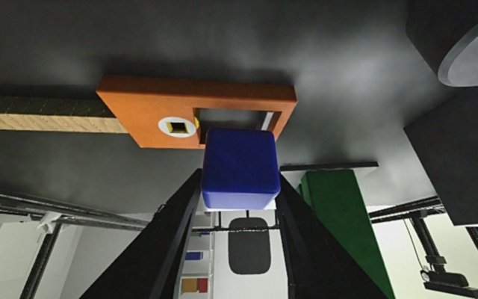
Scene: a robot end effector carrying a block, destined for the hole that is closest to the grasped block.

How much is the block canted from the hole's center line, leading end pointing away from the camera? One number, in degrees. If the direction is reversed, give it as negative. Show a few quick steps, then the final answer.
If it were straight, the block would be seen about 61° from end-on
It's seen about 57° from end-on
Its back end leans 61 - 57 = 4° closer to the camera, so its leading end points farther from the camera
So: +4
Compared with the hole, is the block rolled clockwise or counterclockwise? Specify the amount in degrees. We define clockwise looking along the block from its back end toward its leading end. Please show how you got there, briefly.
Across its leading end, its midline runs from (209,142) to (266,145)
Matched to the hole, that would run from (209,142) to (266,145)
So it's rolled about 0°
So: 0°
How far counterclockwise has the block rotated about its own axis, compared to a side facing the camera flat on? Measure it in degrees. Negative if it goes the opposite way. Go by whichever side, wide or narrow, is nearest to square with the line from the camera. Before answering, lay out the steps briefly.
Across its leading end, its midline runs from (209,142) to (266,145)
Square to the camera, that would run from (210,143) to (266,143)
So it's rolled about 6° clockwise
So: -6
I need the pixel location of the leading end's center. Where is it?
(238,143)
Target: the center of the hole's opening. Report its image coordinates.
(234,130)
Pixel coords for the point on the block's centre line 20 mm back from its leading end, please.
(238,170)
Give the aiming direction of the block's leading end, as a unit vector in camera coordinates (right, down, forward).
[0.00, -0.85, 0.52]
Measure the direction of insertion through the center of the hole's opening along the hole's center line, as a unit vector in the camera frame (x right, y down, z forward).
[-0.02, -0.89, 0.46]
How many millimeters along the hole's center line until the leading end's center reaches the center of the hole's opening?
11.4 mm
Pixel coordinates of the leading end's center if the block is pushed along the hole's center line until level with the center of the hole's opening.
(238,129)
